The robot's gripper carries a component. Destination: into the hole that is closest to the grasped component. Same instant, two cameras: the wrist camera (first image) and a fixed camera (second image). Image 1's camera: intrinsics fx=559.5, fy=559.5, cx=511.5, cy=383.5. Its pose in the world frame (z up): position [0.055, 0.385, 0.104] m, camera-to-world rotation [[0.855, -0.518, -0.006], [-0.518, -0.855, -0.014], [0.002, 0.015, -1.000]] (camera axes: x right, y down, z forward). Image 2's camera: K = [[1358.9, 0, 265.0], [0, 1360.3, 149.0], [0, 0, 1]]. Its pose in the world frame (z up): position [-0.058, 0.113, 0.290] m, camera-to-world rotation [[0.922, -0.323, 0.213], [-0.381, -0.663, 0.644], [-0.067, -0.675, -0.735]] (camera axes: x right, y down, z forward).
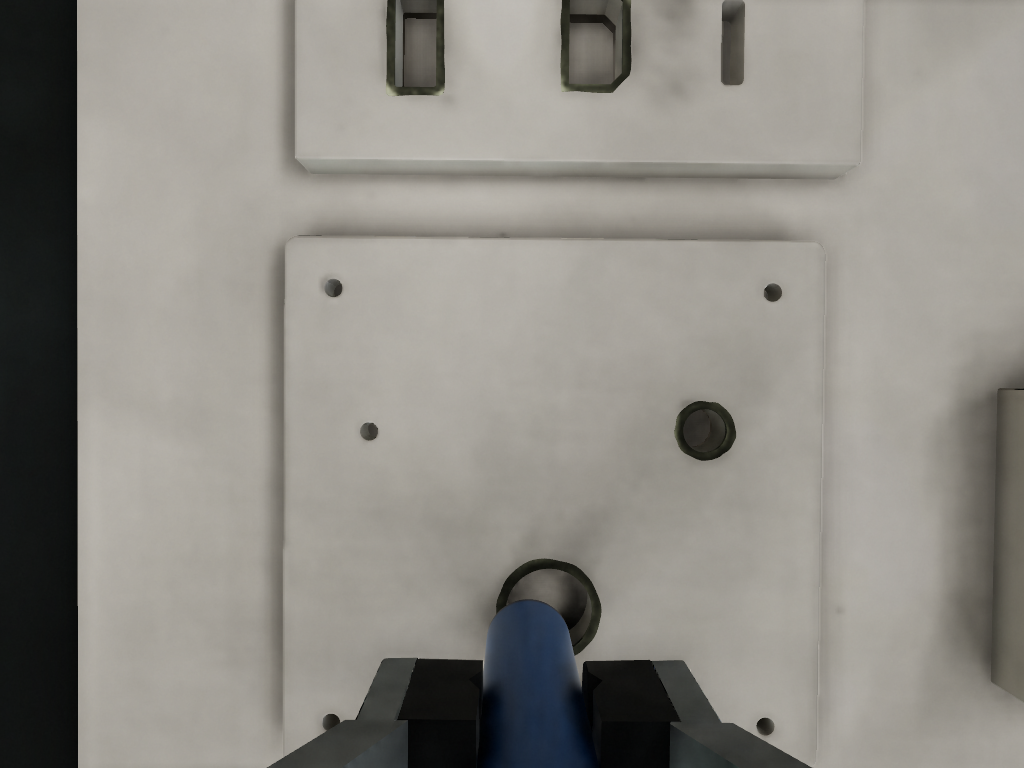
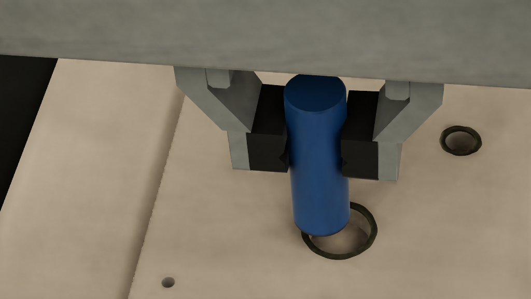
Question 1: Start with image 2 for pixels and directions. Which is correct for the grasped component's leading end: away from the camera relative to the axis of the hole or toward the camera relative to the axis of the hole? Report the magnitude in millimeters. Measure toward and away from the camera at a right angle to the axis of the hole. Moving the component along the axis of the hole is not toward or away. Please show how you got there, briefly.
Image 2: leading end at (321, 215), hole at (339, 229)
Image 1: leading end at (528, 639), hole at (548, 611)
Let g be the gap along the axis, d the offset away from image 2's camera, and s the offset to the right in image 2
s ≈ -4.8 mm
In image 2 it looks 3.9 mm out along the axis: 0.63 g + 0.78 d + 0.01 s = 3.9
In image 1 it looks 4.3 mm out along the axis: 0.4 g - 0.92 d = 4.3
Solving: g = 7.8 mm, d = -1.3 mm
Final answer: toward, 1.3 mm
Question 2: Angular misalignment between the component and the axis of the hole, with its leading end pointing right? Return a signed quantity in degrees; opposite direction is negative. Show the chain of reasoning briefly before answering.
Leading end at (321, 215)
30 mm back along its center line: (317, 142)
If it were straight, that would be at (317, 143)
The difference has a component of 0.2 px right
At about 3.8 px/mm, that's 0.2 / 3.8 = 0.1 mm
Its tail end leans asin(0.1 / 30) = 0° that way
Final answer: 0
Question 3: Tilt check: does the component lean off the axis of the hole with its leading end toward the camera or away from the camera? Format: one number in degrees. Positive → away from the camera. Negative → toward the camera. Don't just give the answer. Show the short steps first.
Leading end at (321, 215)
30 mm back along its center line: (317, 142)
If it were straight, that would be at (317, 143)
The difference has a component of 0.8 px away from the camera
At about 2.79 px/mm, that's 0.8 / 2.79 = 0.3 mm
Its tail end leans asin(0.3 / 30) = 1° that way, so its leading end points toward the camera
Final answer: -1
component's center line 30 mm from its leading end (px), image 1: (534, 739)
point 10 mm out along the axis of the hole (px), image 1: (552, 634)
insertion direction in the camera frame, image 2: [0.07, 0.68, 0.73]
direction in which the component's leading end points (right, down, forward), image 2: [0.06, 0.68, 0.73]
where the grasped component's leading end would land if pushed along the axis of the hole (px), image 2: (322, 233)
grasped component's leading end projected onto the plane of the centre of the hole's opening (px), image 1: (526, 621)
